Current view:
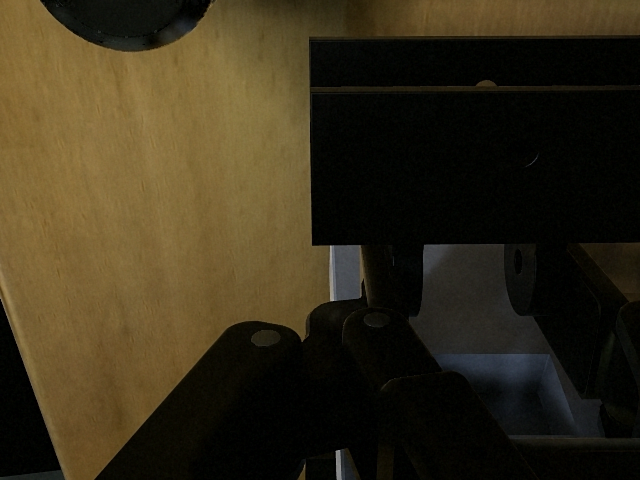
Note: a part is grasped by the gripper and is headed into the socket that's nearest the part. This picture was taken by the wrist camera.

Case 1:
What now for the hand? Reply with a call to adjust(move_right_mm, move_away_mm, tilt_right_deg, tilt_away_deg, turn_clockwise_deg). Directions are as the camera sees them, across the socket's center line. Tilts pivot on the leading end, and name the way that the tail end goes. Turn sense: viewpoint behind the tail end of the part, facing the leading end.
adjust(10.0, -5.1, 3, -5, 0)
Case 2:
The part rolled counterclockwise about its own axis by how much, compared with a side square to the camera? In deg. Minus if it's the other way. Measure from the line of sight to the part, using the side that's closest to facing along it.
15
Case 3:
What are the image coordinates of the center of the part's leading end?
(461, 305)
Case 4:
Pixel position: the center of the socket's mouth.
(487, 392)
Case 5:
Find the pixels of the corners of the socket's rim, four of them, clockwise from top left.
(405, 353), (549, 354), (579, 435), (417, 435)
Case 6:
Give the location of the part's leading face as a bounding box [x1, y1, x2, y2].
[381, 290, 545, 322]
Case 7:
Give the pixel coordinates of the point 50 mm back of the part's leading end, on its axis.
(488, 100)
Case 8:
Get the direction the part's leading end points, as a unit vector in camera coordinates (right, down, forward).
[0.00, 0.85, 0.52]
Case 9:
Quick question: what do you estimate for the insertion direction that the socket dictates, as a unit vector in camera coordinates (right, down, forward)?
[-0.02, 0.80, 0.60]
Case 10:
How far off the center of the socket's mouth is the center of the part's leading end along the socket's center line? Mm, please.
21 mm
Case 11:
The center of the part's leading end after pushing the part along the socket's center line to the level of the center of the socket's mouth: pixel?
(449, 367)
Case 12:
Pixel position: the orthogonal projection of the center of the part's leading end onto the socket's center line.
(502, 330)
